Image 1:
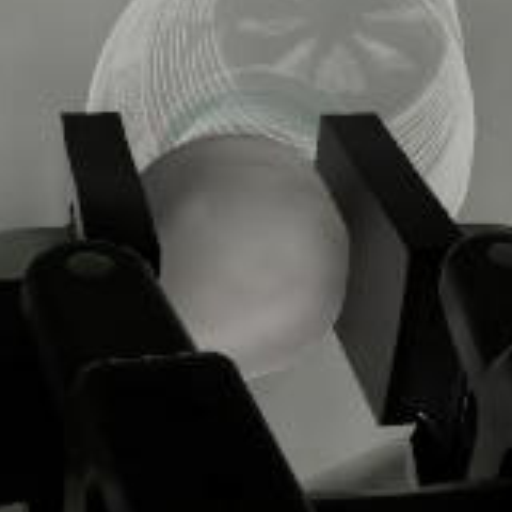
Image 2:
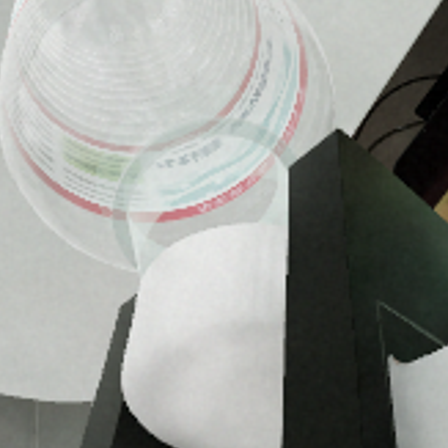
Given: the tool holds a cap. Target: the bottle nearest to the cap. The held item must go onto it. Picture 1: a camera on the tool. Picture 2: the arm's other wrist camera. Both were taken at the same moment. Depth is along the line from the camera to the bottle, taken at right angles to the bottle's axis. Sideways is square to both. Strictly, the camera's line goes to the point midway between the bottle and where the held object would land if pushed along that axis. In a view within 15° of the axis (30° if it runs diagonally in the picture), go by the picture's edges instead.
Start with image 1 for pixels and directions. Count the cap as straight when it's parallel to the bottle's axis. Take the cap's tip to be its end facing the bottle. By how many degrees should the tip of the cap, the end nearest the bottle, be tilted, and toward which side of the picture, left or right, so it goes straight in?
21° to the right

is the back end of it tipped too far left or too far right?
right

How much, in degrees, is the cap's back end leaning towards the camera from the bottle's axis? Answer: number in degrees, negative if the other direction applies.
-2
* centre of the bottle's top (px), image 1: [250, 192]
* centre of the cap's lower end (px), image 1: [223, 240]
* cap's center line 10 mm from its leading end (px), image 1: [238, 279]
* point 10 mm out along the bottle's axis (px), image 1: [241, 213]
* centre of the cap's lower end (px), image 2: [260, 313]
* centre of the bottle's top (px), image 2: [213, 211]
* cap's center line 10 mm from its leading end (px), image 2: [256, 395]
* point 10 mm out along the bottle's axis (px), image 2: [230, 253]
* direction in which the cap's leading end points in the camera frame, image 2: [0.05, -0.61, 0.79]
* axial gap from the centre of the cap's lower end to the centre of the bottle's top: 22.1 mm
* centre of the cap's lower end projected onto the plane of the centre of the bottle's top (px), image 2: [217, 208]
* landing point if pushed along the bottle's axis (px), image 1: [246, 190]
